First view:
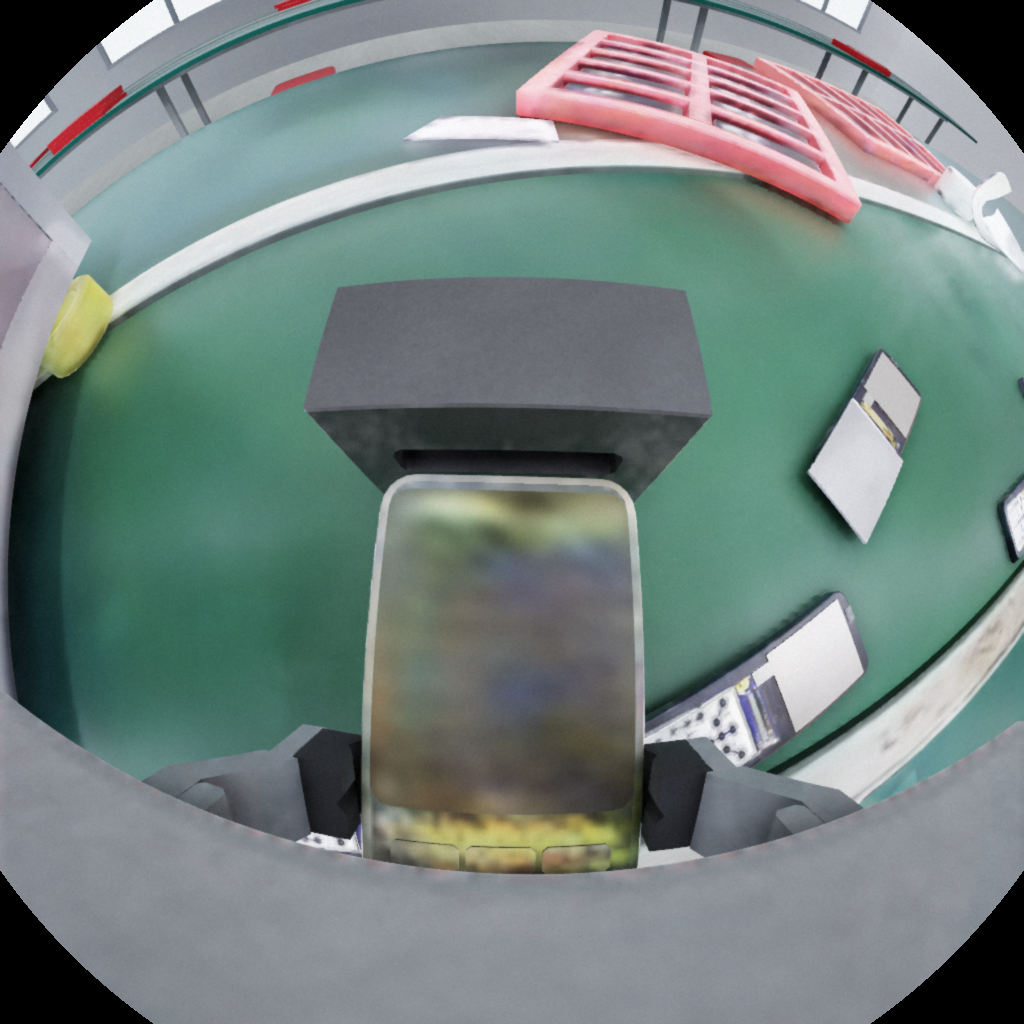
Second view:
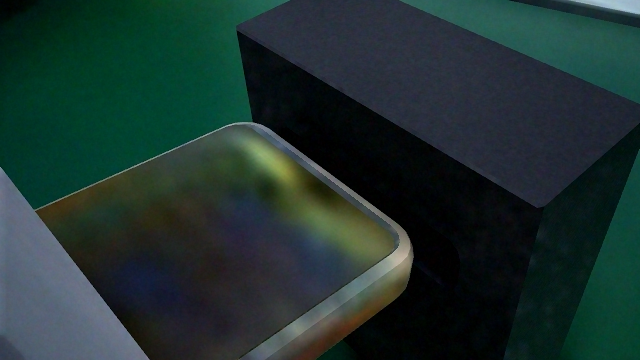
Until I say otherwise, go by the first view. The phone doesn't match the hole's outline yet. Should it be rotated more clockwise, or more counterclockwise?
It should be rotated more counterclockwise.
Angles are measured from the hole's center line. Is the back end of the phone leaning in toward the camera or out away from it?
toward
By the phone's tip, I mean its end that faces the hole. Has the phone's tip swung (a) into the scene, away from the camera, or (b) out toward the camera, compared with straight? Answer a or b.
a
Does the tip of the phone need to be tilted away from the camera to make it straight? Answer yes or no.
no
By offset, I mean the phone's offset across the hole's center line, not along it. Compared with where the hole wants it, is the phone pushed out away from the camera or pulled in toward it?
Pulled in
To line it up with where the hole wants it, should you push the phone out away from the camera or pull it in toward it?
Push out
